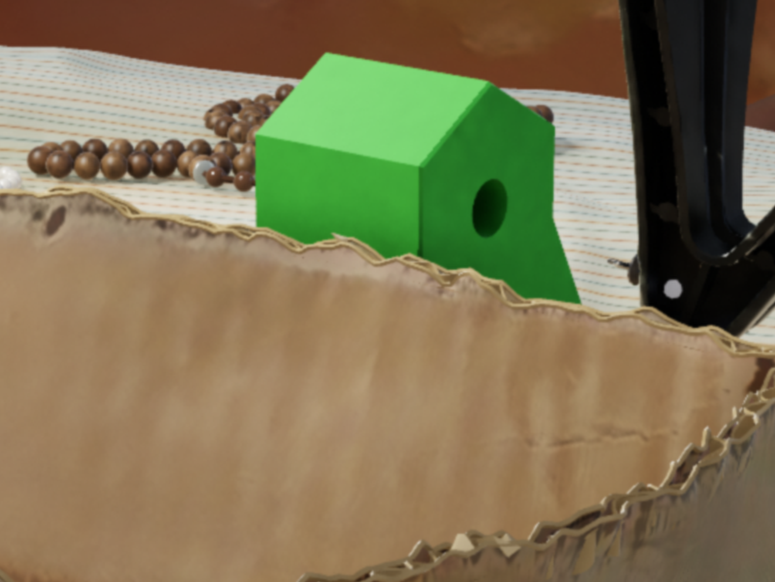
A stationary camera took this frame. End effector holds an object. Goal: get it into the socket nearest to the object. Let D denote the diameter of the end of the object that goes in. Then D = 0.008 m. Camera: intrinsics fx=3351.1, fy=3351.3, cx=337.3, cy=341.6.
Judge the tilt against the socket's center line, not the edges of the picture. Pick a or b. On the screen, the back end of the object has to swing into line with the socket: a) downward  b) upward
b

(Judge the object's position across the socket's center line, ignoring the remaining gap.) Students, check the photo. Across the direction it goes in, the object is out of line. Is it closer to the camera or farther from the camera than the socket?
Closer

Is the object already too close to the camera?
Yes

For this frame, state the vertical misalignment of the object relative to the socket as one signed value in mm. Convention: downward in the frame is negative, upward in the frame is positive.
-4.0 mm

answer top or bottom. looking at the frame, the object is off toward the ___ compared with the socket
bottom

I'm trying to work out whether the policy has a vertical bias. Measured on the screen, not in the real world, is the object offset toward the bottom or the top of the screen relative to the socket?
Bottom
